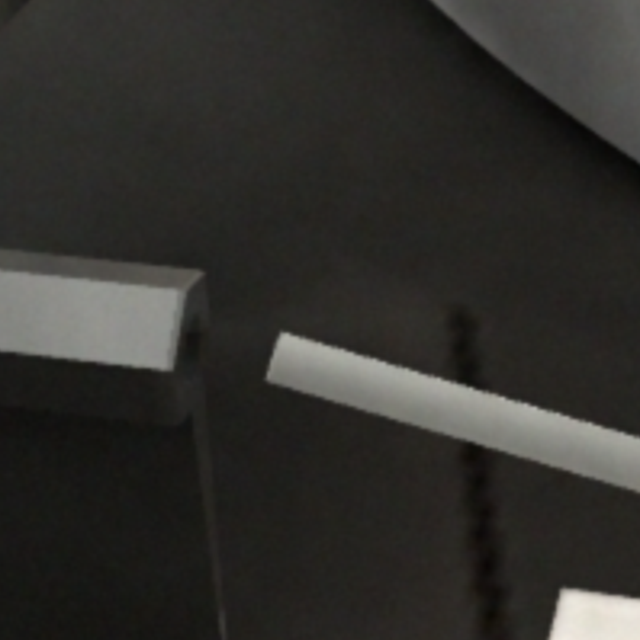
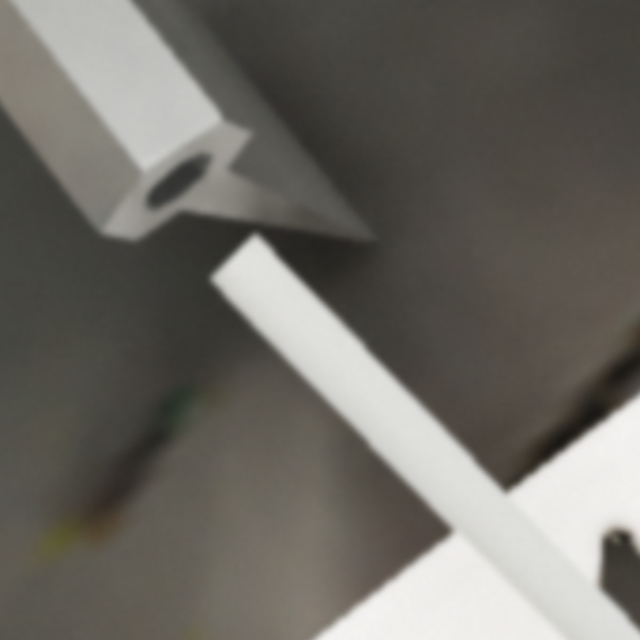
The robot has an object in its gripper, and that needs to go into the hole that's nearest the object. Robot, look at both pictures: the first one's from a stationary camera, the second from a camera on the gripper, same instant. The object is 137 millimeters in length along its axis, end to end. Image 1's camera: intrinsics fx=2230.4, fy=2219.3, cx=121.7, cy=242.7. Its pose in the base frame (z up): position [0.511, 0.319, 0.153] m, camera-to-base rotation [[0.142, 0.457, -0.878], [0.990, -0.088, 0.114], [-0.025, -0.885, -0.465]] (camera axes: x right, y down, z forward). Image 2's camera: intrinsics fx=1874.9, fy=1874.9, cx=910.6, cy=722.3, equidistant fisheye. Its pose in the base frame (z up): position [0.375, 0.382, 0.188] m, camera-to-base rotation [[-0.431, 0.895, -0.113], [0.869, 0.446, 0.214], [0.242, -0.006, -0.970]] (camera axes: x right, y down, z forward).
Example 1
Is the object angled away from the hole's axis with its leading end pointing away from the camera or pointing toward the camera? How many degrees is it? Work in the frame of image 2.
Toward, 16°
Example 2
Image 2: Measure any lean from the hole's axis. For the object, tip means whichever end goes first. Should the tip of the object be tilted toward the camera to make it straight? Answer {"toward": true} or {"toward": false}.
{"toward": false}
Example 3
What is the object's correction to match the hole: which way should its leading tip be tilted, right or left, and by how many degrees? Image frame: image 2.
Right, 5 degrees
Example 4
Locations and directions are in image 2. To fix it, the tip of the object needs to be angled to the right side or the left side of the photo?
It needs to be angled to the right side.
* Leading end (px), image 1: [274, 356]
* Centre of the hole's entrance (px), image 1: [192, 348]
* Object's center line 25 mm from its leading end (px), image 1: [559, 441]
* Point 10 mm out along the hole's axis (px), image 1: [307, 361]
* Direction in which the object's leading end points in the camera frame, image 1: [-0.96, -0.29, 0.01]
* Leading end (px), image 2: [232, 256]
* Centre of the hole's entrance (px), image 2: [177, 181]
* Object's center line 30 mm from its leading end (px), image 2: [516, 547]
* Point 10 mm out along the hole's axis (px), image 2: [259, 285]
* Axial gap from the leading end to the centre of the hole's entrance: 7 mm
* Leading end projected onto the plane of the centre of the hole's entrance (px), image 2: [174, 182]
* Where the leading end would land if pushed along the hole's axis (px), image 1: [191, 347]
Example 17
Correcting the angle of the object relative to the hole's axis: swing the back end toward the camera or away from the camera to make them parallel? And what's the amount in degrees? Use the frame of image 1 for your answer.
Toward, 14°
